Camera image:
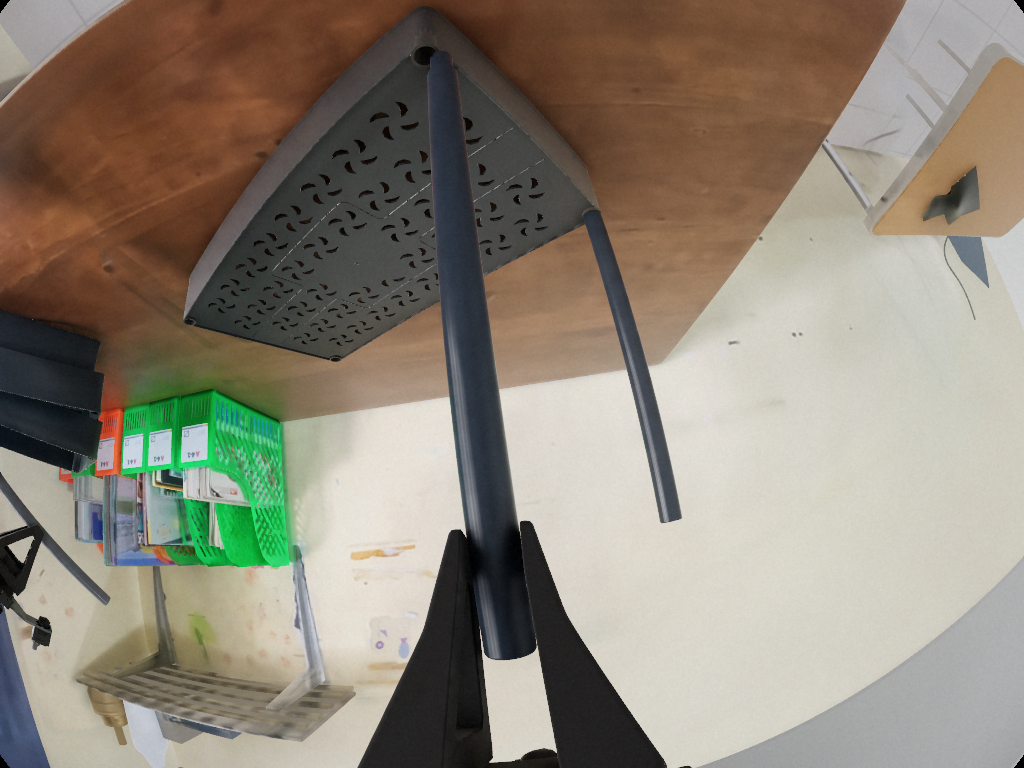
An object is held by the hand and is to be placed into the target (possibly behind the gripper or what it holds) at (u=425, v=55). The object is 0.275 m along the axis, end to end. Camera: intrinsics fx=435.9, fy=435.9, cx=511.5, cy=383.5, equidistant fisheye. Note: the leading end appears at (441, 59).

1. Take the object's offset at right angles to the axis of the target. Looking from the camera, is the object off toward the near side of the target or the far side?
Far side
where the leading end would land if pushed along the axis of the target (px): (441, 59)
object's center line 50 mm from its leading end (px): (444, 108)
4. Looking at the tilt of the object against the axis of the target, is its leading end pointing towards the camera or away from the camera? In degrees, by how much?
towards, 1°
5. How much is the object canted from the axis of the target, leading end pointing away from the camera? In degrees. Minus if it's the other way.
-1
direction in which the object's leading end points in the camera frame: [-0.14, -0.95, 0.29]
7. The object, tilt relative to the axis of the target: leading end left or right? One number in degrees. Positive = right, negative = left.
1
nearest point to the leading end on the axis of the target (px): (425, 56)
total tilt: 1°
